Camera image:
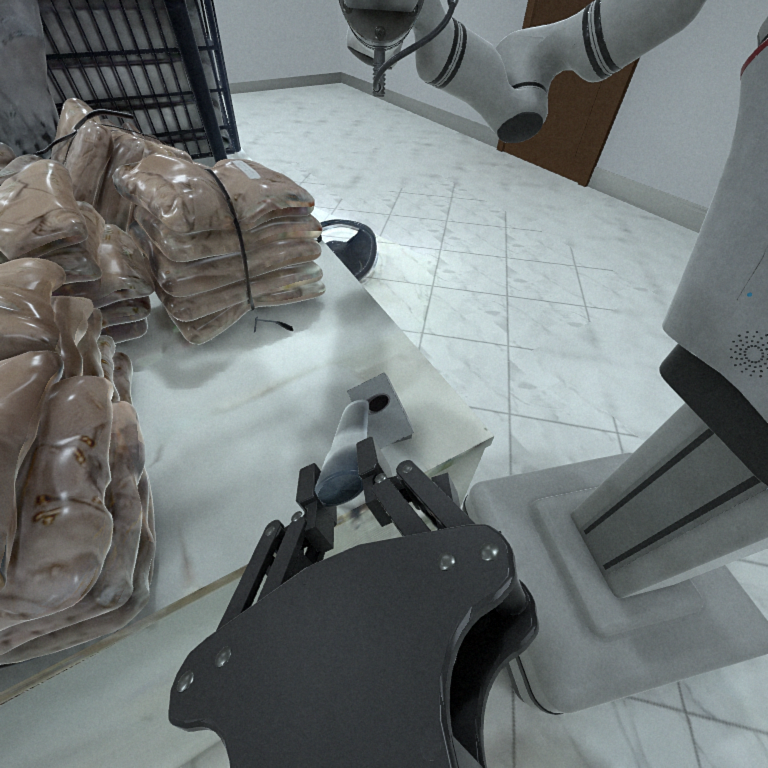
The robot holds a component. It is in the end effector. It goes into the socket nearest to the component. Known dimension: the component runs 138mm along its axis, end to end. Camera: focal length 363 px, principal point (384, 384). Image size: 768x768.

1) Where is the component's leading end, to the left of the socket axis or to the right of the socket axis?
left

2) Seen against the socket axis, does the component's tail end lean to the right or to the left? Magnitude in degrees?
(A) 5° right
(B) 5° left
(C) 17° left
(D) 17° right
A

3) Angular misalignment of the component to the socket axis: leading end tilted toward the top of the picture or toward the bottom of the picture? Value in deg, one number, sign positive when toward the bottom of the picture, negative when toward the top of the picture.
-11

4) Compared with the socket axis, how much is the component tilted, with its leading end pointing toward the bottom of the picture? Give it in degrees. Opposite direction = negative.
-11
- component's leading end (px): (356, 408)
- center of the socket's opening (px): (375, 404)
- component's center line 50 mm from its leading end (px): (352, 426)
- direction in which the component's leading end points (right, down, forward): [-0.03, -0.16, 0.99]

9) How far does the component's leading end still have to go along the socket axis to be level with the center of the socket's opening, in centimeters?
Unclear when looking along the axis: probably 0.80 to 3.70 cm. A side view would settle it.
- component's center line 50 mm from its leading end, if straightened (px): (344, 410)
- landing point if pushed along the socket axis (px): (358, 407)
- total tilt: 12°
